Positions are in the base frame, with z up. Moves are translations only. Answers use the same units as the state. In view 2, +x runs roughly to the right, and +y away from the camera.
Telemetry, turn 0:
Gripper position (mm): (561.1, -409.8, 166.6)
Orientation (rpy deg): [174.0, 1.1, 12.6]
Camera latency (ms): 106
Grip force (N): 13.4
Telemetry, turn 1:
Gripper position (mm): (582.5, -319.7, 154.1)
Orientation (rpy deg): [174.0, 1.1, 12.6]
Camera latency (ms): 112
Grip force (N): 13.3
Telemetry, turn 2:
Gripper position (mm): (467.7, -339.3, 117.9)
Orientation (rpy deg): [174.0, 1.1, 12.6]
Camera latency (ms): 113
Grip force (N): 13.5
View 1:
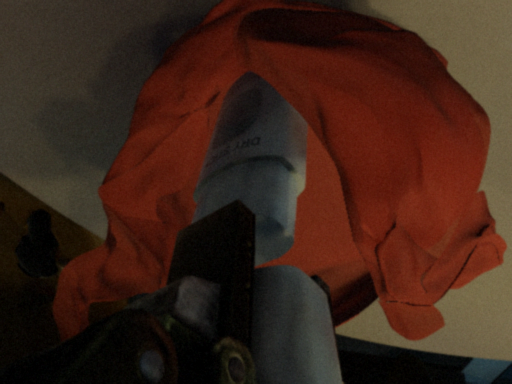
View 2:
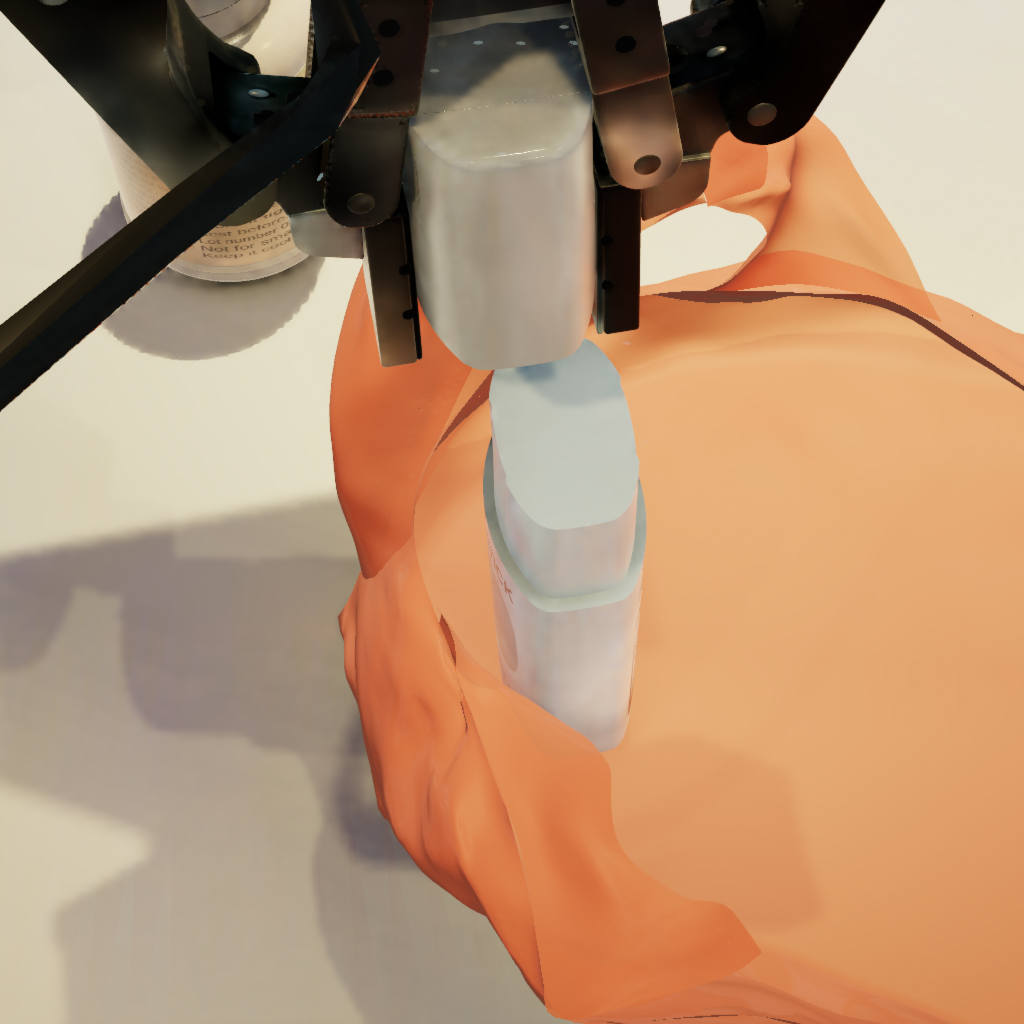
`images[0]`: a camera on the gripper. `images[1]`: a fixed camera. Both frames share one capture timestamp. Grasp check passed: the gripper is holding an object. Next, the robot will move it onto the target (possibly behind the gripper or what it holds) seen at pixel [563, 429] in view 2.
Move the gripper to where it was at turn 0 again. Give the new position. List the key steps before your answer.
Now at (467.7, -339.3, 117.9)
Move by (93.4, -70.5, 48.7)
x: 467.7 + 93.4 = 561.1
y: -339.3 - 70.5 = -409.8
z: 117.9 + 48.7 = 166.6
Answer: (561.1, -409.8, 166.6)
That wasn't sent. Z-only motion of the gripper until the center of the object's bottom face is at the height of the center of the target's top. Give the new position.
(467.7, -339.3, 85.5)
